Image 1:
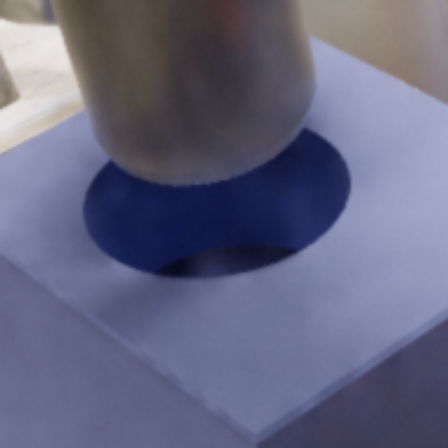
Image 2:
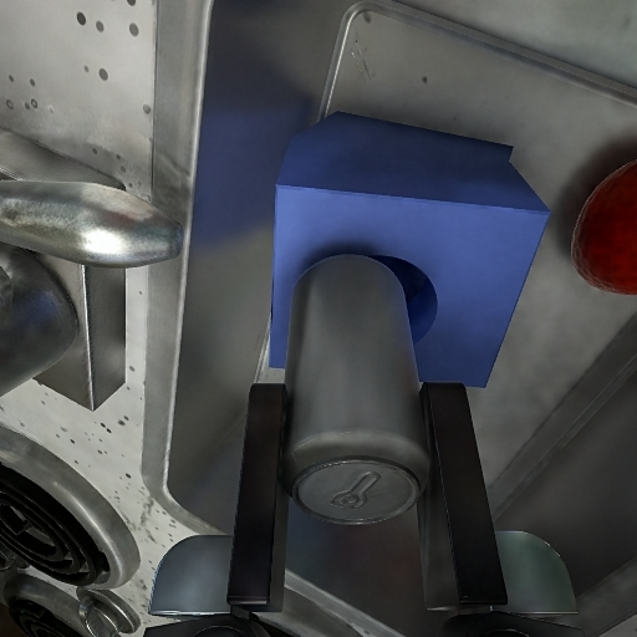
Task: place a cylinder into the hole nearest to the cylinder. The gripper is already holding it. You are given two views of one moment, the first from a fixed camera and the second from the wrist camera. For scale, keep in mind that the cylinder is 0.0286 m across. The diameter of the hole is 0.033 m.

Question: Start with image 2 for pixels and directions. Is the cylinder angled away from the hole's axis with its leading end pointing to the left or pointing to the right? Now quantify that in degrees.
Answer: left, 1 degree
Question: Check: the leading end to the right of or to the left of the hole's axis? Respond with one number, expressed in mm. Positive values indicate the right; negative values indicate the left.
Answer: -7.3
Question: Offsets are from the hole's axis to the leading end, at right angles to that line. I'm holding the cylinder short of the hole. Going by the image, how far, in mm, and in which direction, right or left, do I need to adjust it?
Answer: 7.3 mm, right
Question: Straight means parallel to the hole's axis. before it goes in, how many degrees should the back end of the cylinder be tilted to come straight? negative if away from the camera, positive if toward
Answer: +8°
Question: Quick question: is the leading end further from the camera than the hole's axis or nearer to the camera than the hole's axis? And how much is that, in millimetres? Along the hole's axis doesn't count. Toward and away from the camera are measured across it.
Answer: nearer, 7.6 mm
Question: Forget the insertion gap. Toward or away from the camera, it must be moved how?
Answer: Away from the camera
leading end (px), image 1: (206, 111)
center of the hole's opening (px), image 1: (215, 193)
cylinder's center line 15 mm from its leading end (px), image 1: (181, 16)
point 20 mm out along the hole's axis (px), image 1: (194, 54)
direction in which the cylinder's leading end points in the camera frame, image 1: [0.23, 0.65, 0.72]
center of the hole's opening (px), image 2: (375, 309)
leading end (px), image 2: (347, 297)
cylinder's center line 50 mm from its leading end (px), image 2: (354, 473)
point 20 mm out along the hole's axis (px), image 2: (379, 356)
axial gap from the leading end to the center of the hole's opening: 5.0 mm
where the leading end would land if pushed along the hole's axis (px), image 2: (347, 286)
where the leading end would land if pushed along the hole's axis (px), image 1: (211, 144)
